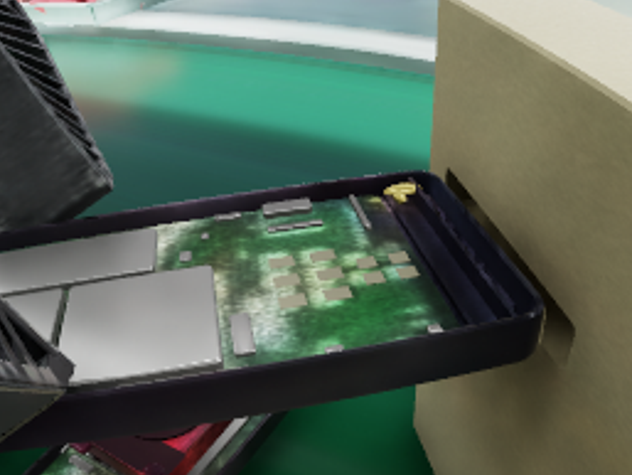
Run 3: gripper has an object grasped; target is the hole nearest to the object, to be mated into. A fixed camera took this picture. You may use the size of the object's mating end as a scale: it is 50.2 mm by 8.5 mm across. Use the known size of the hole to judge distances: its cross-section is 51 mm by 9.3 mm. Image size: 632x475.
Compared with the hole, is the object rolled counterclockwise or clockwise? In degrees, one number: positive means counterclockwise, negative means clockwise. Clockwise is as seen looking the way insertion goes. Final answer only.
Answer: 3
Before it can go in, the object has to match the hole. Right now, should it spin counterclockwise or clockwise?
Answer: clockwise
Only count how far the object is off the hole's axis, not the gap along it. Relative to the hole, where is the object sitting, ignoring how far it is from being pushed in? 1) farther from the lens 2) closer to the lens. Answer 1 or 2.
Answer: 2
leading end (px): (482, 247)
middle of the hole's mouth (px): (497, 255)
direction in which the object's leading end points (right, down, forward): [0.95, -0.15, 0.26]
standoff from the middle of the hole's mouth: 3.3 mm
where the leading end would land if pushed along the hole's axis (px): (500, 244)
